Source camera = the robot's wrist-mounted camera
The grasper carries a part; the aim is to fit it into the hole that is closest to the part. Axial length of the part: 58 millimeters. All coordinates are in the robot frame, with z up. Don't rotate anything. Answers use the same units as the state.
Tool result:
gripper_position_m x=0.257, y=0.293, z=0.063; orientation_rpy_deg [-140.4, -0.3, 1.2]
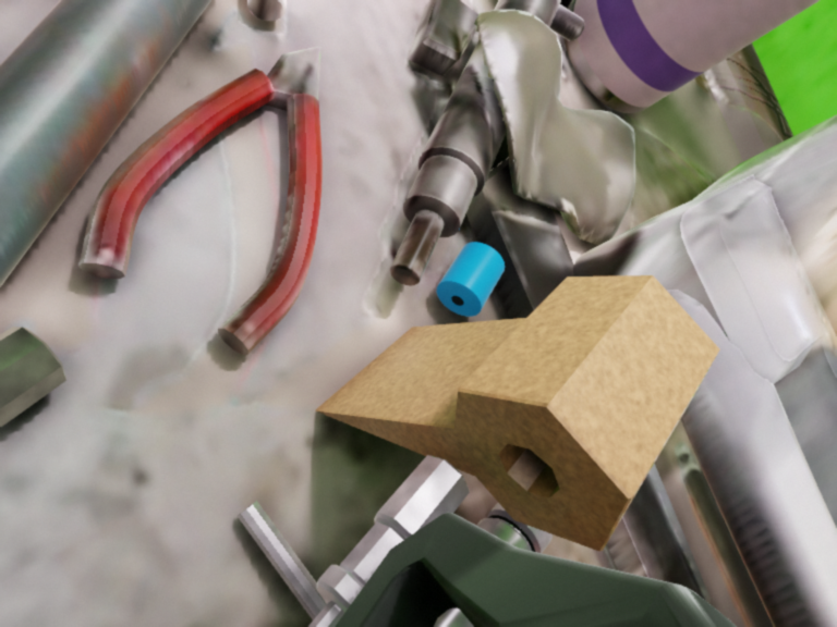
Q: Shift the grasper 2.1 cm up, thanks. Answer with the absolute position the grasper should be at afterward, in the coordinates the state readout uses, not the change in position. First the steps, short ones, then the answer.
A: Now at x=0.257, y=0.293, z=0.063
Move by x=0.000, y=0.000, z=0.021
x: 0.257 + 0.000 = 0.257
y: 0.293 + 0.000 = 0.293
z: 0.063 + 0.021 = 0.084
Answer: x=0.257, y=0.293, z=0.084
